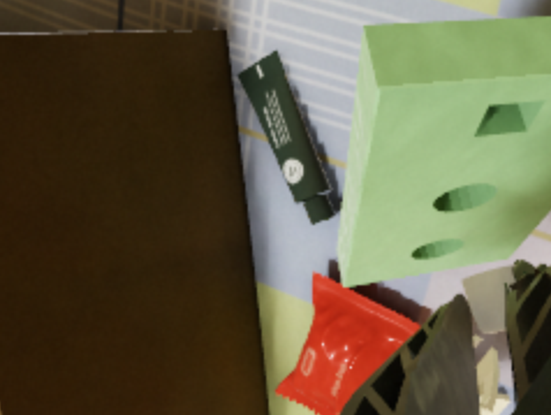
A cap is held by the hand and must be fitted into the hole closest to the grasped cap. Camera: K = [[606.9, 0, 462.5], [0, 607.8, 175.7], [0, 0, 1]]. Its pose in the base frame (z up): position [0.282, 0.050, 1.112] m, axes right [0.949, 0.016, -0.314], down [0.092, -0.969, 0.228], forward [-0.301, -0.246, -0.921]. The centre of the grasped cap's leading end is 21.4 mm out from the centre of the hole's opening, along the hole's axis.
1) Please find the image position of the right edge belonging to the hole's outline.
(497, 189)
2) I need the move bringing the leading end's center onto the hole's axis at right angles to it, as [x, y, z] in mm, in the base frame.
[-1.6, -1.4, -0.7]
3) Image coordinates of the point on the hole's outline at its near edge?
(462, 186)
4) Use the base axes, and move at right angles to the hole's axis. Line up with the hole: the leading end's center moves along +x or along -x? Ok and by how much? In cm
-x, 0.16 cm
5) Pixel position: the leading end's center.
(491, 272)
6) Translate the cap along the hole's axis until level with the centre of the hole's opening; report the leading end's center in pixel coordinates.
(470, 194)
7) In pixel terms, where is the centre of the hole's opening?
(465, 198)
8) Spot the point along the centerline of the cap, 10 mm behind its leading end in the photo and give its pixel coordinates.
(502, 313)
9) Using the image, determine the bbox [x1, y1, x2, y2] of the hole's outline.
[432, 183, 497, 212]
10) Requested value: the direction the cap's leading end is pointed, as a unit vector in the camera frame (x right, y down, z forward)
[-0.24, -0.93, 0.26]
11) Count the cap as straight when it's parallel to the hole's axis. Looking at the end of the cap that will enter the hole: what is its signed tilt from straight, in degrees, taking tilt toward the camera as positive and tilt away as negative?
8°
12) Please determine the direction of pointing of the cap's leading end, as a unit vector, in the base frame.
[-0.39, 0.84, -0.38]
